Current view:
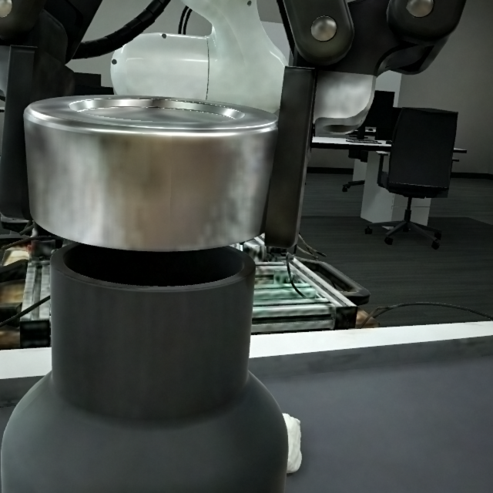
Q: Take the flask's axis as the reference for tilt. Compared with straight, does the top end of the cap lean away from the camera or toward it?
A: toward
